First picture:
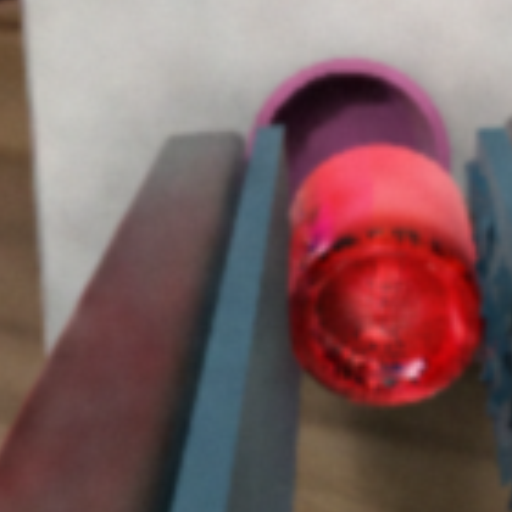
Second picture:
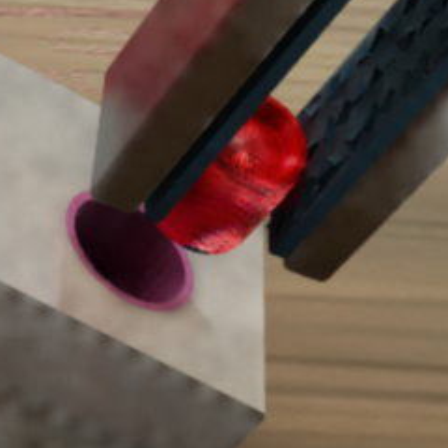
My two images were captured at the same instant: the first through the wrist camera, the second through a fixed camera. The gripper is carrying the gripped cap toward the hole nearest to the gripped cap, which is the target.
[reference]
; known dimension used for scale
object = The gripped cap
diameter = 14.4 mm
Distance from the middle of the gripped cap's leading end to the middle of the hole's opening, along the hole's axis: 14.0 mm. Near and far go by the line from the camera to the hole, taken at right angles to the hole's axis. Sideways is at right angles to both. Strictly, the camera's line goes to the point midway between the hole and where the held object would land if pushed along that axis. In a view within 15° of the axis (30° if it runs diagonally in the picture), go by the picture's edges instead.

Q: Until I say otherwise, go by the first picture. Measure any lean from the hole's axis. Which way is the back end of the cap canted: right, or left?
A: It's canted left.
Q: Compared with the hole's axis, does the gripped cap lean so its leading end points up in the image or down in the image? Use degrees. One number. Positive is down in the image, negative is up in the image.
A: -16
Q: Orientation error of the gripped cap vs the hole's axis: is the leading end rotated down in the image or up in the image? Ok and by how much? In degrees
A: 16 degrees up
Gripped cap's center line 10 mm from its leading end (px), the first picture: (382, 283)
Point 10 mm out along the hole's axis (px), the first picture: (365, 172)
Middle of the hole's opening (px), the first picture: (349, 162)
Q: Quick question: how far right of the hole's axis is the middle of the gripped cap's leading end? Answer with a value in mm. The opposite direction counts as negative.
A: 0.4
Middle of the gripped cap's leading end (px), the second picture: (197, 202)
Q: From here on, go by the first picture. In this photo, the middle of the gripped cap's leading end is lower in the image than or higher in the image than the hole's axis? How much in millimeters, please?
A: 4.1 mm lower
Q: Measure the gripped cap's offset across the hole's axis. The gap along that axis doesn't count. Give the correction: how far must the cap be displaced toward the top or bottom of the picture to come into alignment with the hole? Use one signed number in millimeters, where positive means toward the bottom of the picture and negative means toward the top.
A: -4.1 mm
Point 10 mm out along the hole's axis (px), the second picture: (176, 199)
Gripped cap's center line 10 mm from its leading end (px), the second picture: (233, 163)
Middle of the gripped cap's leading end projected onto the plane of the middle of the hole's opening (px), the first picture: (354, 206)
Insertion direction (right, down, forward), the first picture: [-0.13, -0.16, 0.98]
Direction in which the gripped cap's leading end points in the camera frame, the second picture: [-0.45, 0.48, 0.75]
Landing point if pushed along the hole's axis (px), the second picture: (131, 273)
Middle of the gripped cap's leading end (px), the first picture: (378, 227)
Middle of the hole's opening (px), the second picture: (130, 249)
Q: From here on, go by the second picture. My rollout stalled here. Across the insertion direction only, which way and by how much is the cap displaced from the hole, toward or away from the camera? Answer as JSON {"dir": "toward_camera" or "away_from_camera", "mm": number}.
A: {"dir": "toward_camera", "mm": 3.5}
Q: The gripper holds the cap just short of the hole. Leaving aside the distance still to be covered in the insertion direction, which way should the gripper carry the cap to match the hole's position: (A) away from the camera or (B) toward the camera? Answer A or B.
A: A
